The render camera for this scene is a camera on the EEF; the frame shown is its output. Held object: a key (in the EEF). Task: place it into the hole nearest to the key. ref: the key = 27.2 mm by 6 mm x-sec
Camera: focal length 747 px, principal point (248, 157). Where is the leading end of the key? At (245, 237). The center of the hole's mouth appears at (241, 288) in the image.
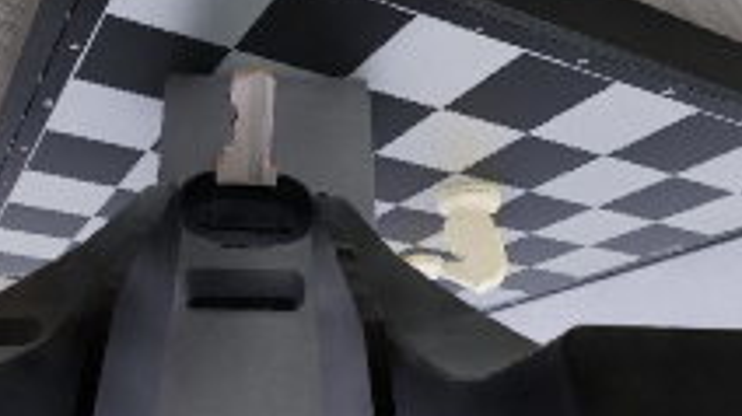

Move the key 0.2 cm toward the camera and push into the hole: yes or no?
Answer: No. Twist the key 2° counterclockwise, as seen from its tail end. Then make that move, and slide it straight in.
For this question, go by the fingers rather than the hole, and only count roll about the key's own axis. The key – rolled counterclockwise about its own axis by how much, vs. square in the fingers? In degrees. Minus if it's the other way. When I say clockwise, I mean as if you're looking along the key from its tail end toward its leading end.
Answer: -2
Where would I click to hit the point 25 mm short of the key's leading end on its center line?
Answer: (246, 187)
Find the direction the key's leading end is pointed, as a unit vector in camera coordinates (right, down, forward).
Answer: [-0.01, 0.46, 0.89]
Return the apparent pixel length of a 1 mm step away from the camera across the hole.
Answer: 3.9
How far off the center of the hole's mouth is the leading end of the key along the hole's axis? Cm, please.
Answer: Can't tell exactly at this size: probably 2 to 4 cm. A closer look would help.
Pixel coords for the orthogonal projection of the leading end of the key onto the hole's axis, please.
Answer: (242, 245)
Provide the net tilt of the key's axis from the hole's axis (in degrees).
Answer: 1
